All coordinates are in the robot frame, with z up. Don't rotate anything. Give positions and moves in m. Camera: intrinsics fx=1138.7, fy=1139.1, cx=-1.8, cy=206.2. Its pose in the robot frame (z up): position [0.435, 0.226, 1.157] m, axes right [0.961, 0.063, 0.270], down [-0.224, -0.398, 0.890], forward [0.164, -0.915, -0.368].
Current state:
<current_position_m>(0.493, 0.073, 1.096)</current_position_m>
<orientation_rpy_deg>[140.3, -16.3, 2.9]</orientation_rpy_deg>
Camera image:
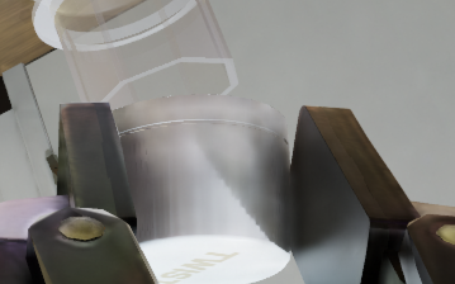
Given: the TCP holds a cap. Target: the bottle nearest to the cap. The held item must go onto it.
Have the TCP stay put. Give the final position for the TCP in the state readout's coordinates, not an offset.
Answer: (0.493, 0.073, 1.096)

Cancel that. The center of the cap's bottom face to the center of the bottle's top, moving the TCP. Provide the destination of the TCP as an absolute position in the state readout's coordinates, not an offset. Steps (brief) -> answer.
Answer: Now at (0.493, 0.073, 1.096)
Move by (0.001, -0.005, -0.009)
x: 0.493 + 0.001 = 0.494
y: 0.073 - 0.005 = 0.068
z: 1.096 - 0.009 = 1.087
Final answer: (0.494, 0.068, 1.087)
